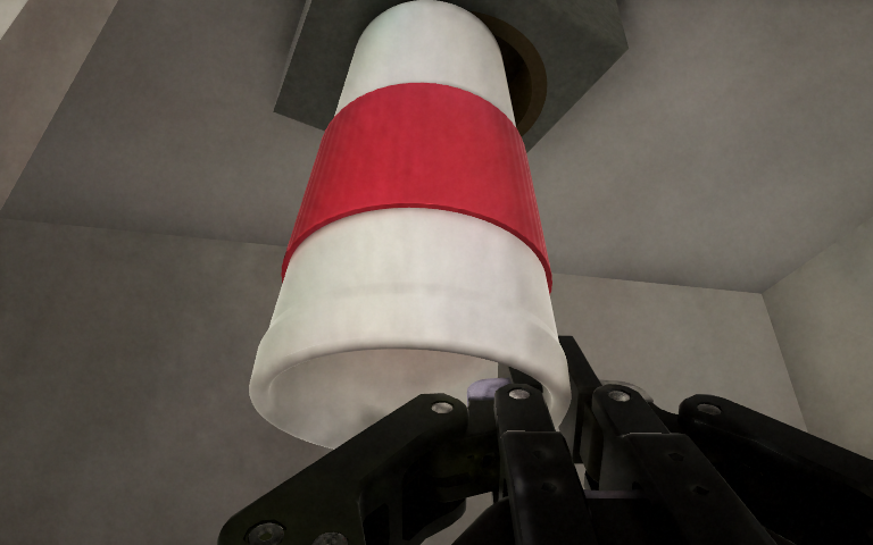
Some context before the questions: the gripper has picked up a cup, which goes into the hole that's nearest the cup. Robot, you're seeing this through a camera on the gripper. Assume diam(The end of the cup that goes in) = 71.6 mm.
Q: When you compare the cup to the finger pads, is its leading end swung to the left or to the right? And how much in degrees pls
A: 0.4° right
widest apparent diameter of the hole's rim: 157 px
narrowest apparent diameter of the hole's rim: 126 px
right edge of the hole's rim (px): (530, 98)
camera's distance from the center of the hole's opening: 26.9 cm
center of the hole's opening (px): (453, 97)
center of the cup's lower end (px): (428, 73)
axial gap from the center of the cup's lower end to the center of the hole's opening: 3.7 mm
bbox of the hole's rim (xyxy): [375, 25, 531, 152]
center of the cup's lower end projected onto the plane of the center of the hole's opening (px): (428, 67)
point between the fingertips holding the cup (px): (534, 363)
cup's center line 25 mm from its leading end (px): (426, 108)
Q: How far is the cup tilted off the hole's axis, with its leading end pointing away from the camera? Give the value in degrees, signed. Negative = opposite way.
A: +4.2
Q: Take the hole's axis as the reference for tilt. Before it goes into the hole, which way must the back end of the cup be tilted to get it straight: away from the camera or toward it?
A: The back end must be tilted 4.2° away from the camera.
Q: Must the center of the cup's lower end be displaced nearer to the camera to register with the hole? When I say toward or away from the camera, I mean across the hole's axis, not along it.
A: no
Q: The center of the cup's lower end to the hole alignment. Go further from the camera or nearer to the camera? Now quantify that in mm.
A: 16.3 mm further
